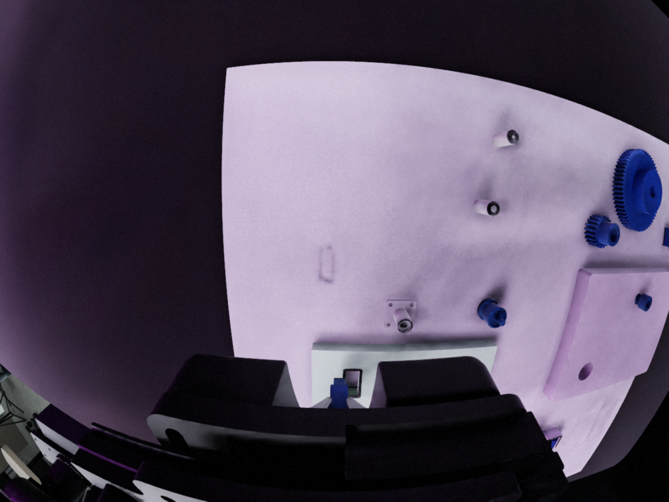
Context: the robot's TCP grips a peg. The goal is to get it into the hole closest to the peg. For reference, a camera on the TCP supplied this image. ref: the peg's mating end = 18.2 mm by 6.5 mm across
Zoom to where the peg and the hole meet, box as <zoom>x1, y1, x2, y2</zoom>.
<zoom>280, 350, 380, 450</zoom>
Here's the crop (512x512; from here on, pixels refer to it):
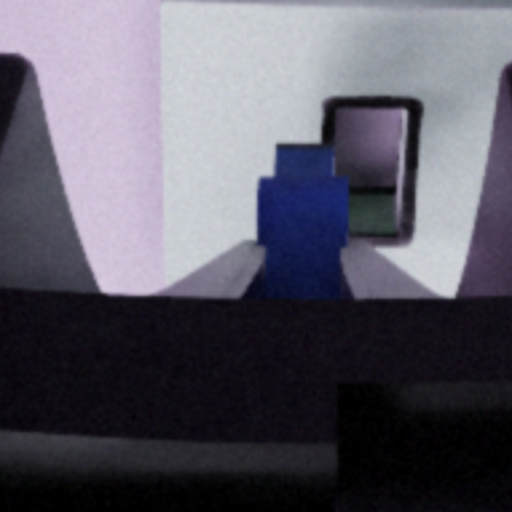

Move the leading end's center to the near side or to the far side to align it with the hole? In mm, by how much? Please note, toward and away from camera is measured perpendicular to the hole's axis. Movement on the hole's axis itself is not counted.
2.7 mm to the far side

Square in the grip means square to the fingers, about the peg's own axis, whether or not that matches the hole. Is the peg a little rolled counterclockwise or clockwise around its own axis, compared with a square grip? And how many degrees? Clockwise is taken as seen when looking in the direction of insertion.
1 degree counterclockwise

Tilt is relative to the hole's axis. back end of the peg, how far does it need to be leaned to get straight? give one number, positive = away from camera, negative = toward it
+3°
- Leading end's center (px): x=306, y=208
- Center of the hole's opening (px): x=368, y=174
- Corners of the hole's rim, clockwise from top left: x=335, y=107, x=409, y=108, x=399, y=237, x=329, y=236
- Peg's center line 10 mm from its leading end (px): x=304, y=260
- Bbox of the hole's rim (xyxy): [329, 107, 409, 237]
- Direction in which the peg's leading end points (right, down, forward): [0.03, -0.16, 0.99]
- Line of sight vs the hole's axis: 38 degrees
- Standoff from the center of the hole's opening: 9.7 mm
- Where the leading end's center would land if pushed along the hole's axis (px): x=306, y=157
